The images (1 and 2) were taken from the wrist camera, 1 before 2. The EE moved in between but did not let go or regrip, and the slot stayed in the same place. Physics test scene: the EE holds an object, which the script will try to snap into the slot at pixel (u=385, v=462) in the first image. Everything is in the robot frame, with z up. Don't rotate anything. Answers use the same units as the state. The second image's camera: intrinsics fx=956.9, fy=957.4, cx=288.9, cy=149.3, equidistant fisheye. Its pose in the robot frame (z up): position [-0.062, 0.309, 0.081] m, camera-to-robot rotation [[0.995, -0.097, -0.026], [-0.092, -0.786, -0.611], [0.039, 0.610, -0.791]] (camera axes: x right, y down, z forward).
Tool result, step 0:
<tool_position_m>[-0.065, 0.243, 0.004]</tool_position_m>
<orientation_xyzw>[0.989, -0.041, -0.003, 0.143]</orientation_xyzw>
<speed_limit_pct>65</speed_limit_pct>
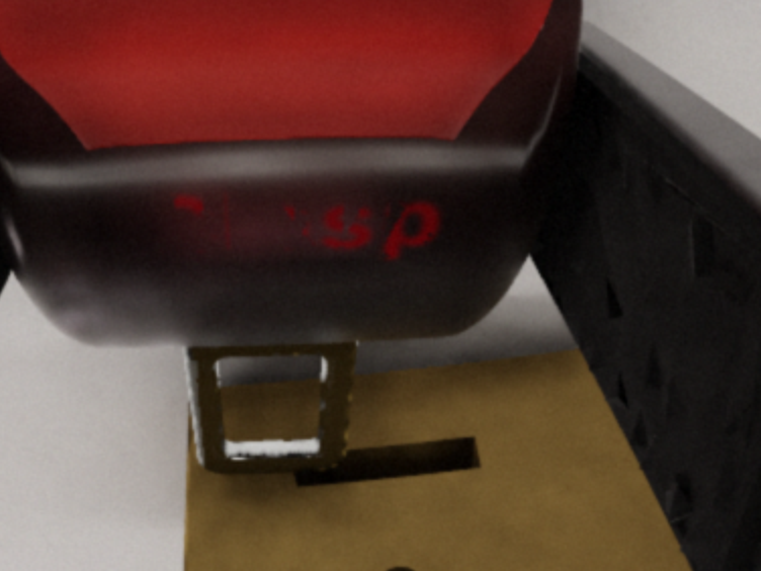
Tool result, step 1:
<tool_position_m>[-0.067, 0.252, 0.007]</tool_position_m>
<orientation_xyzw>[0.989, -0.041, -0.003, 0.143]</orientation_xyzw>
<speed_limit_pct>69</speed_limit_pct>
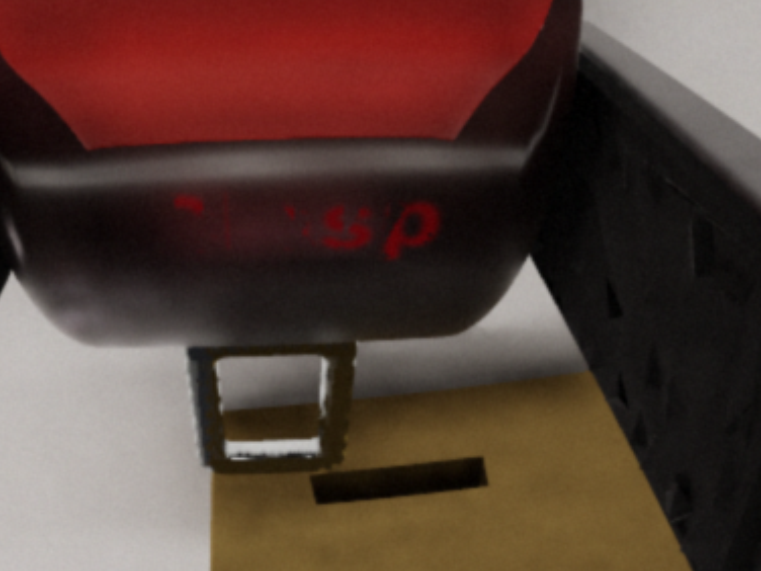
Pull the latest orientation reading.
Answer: [0.989, -0.041, -0.003, 0.143]

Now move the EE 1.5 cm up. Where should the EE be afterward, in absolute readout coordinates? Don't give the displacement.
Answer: [-0.067, 0.252, 0.022]
